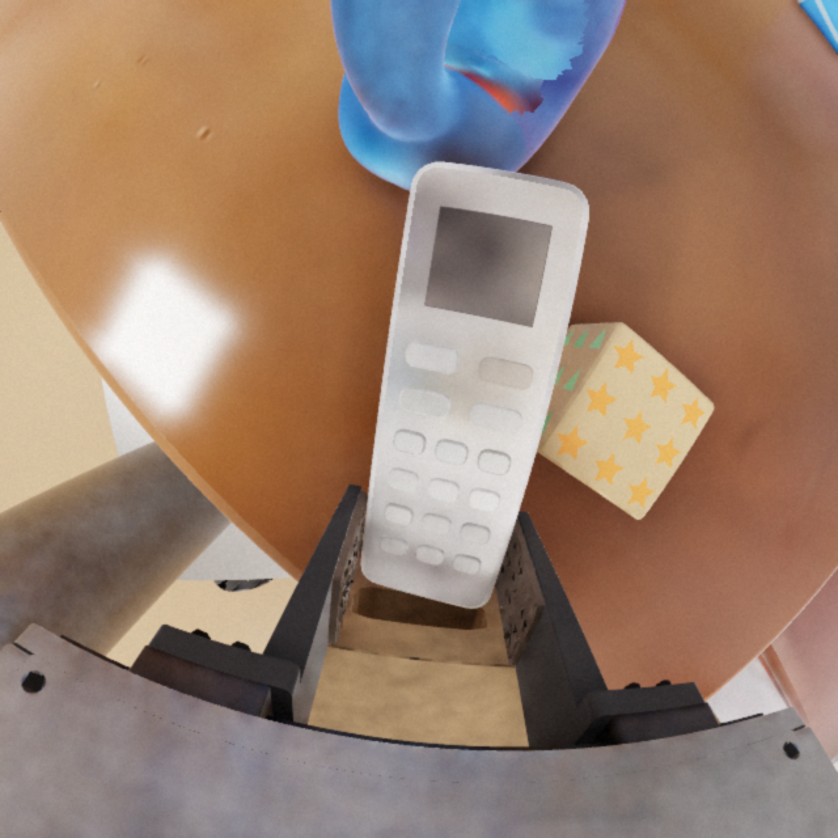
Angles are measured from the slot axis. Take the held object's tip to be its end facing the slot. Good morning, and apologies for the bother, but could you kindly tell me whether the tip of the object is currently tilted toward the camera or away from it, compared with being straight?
Away

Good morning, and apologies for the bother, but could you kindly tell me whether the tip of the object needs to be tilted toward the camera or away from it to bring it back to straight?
Toward

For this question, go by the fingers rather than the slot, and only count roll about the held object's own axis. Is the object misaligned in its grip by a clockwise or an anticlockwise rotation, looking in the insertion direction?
Clockwise

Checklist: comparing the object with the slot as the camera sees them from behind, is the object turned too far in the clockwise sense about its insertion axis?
Yes

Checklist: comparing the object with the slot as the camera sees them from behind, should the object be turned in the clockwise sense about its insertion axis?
No

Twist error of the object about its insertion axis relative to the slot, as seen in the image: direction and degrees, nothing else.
clockwise 11°

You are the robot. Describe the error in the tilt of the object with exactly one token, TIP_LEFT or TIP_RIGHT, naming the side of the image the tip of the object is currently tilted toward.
TIP_LEFT

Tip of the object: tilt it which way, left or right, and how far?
2° to the right

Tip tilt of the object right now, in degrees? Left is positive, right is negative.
+2°
